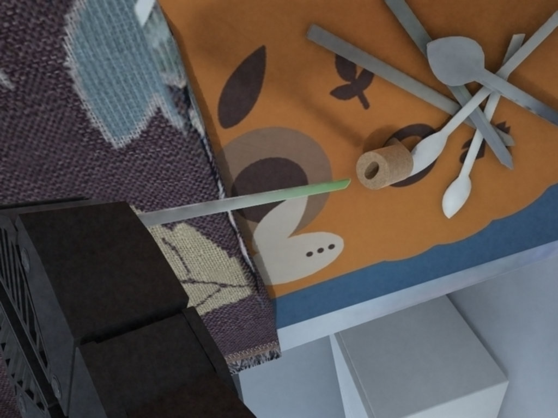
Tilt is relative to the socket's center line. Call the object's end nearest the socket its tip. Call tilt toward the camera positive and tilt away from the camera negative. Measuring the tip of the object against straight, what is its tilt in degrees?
-6°

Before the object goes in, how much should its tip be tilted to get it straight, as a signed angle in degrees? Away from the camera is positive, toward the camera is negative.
-6°

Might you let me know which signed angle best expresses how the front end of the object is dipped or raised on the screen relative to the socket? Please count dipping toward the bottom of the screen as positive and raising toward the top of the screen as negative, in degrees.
+4°

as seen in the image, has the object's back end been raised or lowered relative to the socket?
it's been raised.

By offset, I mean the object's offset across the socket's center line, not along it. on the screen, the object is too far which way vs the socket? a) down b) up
a

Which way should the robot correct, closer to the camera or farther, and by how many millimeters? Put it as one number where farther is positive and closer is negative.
-5.1 mm

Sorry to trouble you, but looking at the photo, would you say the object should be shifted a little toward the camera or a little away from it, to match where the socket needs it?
toward

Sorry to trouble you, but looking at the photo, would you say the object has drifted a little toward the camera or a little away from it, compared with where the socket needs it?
away
